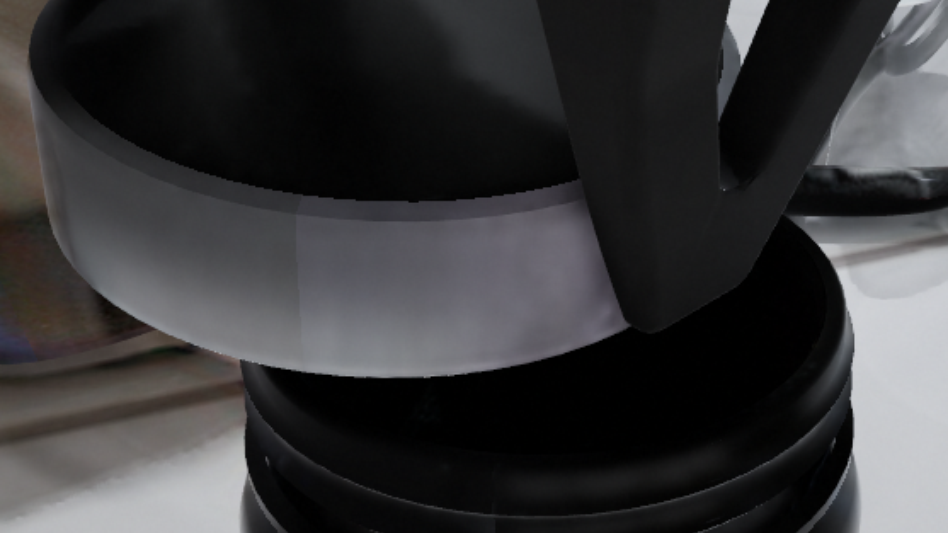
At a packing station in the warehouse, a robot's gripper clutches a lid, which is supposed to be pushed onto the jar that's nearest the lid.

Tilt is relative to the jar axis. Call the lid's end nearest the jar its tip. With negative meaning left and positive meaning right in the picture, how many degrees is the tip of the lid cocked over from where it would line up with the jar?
-2.8°
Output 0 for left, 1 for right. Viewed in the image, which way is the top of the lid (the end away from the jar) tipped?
1
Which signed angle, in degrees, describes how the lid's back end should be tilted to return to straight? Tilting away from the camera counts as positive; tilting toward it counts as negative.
+3.1°
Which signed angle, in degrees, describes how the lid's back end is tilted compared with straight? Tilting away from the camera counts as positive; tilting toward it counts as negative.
-3.1°
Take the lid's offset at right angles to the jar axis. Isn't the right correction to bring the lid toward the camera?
Yes
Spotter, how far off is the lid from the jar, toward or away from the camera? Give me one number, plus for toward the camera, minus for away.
-11.1 mm
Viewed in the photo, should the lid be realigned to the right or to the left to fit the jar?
Right
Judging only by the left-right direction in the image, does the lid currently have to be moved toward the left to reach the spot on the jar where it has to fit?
No
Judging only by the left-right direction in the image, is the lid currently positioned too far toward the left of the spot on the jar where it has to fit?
Yes
